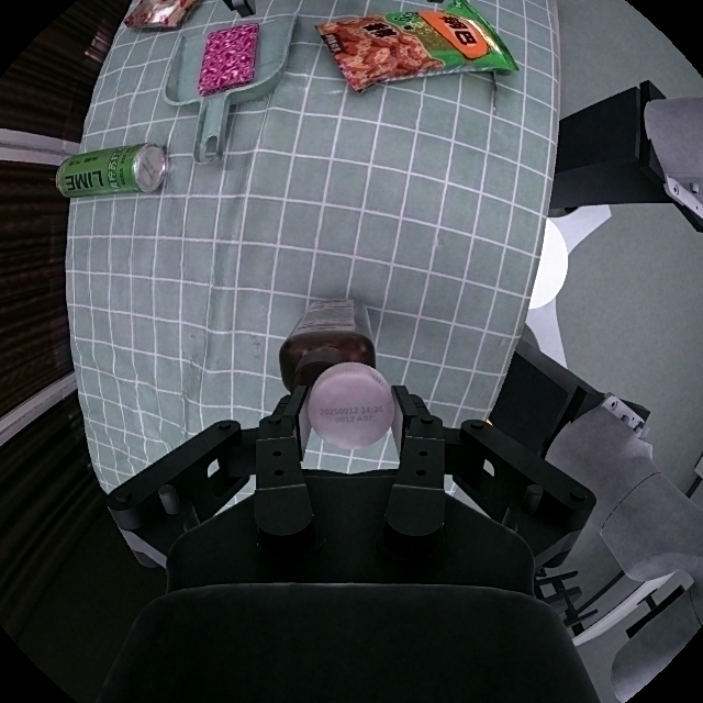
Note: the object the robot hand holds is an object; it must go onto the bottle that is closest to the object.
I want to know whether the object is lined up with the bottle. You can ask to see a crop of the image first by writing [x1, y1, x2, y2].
[200, 280, 420, 500]
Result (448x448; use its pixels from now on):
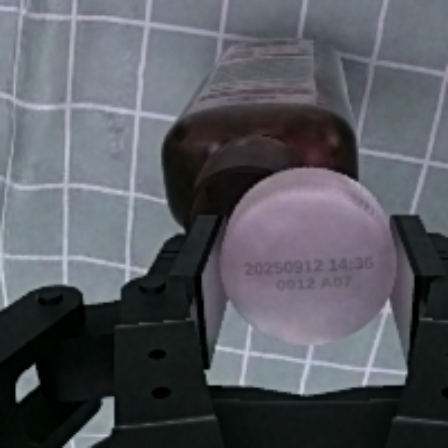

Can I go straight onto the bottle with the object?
Not yet. Swing the object's tail end 6° away from the camera, pivoting on its leading end. Move the object 15.8 mm left. Then guide it straight on.
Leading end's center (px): (308, 246)
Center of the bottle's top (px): (248, 226)
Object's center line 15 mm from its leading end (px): (308, 272)
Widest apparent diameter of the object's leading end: 165 px
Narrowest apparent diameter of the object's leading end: 151 px
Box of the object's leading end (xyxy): [225, 166, 390, 318]
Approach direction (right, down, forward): [0.01, -0.34, 0.94]
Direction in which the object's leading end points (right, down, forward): [0.00, -0.24, 0.97]
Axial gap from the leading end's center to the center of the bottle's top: 7.4 mm
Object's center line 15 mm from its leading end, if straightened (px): (308, 277)
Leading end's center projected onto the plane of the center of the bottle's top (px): (308, 232)
